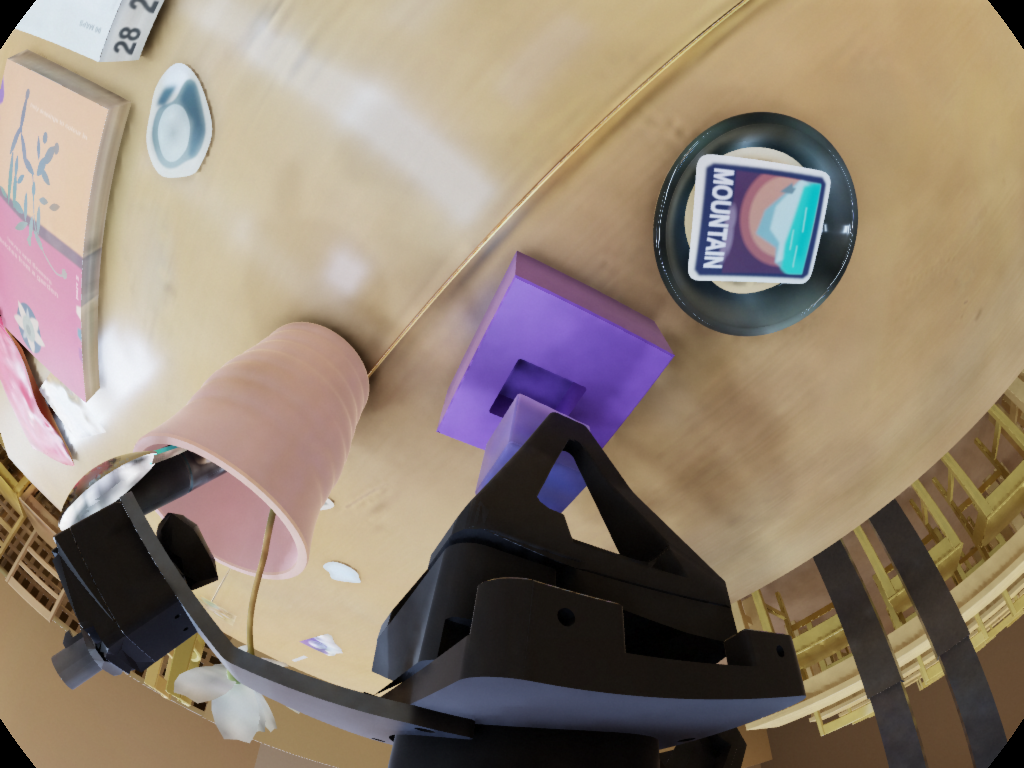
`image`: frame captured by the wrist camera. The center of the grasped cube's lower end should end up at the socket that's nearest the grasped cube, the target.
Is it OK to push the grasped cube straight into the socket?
No. Tilt the grasped cube's rear end 4° right, pivoting on its leading end. Then push it straight in.
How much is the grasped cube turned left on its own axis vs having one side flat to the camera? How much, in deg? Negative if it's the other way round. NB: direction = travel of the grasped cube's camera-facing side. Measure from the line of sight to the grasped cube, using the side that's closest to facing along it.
-24
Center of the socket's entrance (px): (537, 400)
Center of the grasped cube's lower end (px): (537, 435)
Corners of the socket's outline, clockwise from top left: (519, 358), (587, 388), (552, 437), (488, 412)
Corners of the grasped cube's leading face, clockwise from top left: (518, 391), (591, 425), (553, 472), (485, 443)
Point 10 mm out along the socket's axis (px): (537, 415)
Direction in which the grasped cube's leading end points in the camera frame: [0.11, -0.54, 0.84]
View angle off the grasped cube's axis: 40°
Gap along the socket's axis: 22.1 mm
